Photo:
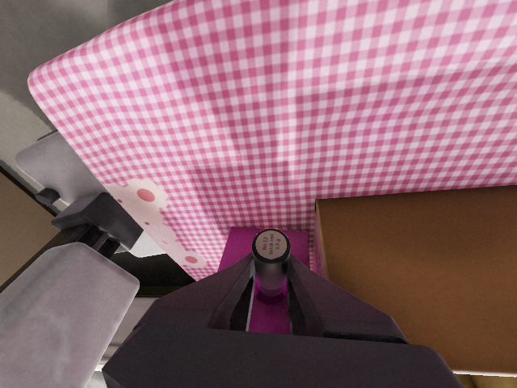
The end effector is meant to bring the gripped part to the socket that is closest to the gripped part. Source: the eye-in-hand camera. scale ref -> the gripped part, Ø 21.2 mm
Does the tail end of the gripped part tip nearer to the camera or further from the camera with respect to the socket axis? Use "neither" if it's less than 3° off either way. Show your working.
If it were straight, the gripped part would be seen about 26° from end-on
It's seen about 20° from end-on
Its tail end leans 26 - 20 = 6° nearer to the camera, so its leading end points further from the camera
Answer: Nearer

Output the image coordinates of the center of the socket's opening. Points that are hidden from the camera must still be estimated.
(269, 286)

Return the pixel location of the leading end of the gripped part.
(271, 280)

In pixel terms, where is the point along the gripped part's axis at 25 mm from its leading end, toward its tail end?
(271, 266)

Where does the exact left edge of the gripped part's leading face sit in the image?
(257, 281)

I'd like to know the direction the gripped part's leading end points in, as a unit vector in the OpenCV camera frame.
[0.05, 0.69, 0.72]

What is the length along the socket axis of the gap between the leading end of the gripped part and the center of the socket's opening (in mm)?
9.1

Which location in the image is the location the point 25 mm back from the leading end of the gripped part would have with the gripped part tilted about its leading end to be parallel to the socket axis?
(270, 262)

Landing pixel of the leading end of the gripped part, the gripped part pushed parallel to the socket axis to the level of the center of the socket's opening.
(271, 286)

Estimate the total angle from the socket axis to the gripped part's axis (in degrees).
6
